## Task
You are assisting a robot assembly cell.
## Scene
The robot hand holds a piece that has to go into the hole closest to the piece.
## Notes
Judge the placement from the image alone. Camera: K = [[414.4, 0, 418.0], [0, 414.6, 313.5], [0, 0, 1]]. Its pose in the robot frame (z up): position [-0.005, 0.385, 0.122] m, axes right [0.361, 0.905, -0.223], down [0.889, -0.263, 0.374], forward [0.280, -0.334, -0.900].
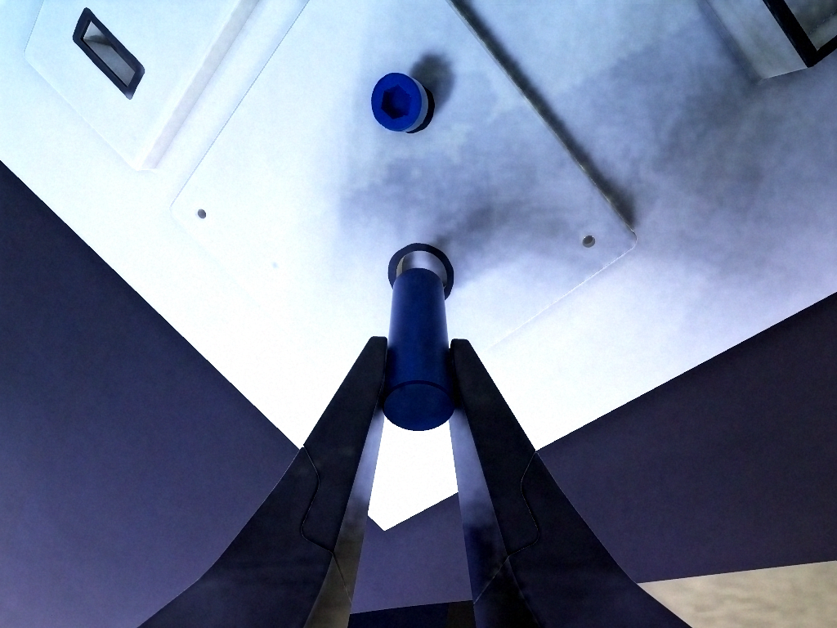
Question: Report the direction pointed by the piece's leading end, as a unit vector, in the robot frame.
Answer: [-0.28, -0.12, -0.95]
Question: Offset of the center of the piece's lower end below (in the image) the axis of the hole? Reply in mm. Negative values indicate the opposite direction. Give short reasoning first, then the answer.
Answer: Leading end at (418, 289), hole at (421, 276)
Gap along the axis ≈ 5.2 mm
Pushed straight in, it lands at (421, 284)
Its miss has a component of 7.6 px toward the bottom of the picture
Scale that way ≈ 2.93 px/mm
Offset = 7.6 / 2.93 = 2.6 mm
Final answer: 2.6
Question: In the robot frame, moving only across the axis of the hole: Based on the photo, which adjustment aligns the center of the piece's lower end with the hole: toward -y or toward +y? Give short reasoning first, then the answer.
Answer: Move to the right ≈ -0.3 mm, along [0.37, 0.93, 0.00]
Move toward the bottom of the picture ≈ -2.6 mm, along [0.93, -0.37, 0.00]
y: -0.3 × 0.93 + -2.6 × -0.37 = 0.7 mm
Final answer: +y
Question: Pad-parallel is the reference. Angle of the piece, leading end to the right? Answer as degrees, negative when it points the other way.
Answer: 0
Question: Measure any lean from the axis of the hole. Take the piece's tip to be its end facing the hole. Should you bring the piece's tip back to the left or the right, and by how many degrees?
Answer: The right, 12°
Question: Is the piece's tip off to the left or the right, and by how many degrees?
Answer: The left, 12°
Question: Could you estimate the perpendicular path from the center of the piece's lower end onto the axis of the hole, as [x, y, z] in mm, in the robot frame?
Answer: [-2.5, 0.7, 0.0]
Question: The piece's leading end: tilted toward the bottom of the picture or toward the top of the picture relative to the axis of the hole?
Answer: Up
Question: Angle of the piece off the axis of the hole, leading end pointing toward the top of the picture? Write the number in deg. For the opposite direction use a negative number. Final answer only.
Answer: 12
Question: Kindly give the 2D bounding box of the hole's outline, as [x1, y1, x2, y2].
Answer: [395, 250, 446, 301]
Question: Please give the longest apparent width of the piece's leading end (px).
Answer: 51 px
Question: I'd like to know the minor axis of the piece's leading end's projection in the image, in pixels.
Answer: 43 px
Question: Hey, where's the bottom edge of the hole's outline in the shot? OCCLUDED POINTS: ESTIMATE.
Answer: (420, 301)
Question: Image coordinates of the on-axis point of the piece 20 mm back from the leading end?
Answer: (417, 327)
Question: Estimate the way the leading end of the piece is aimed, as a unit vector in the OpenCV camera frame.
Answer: [0.01, -0.57, 0.82]
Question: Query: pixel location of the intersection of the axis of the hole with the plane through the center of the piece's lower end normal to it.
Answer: (417, 281)
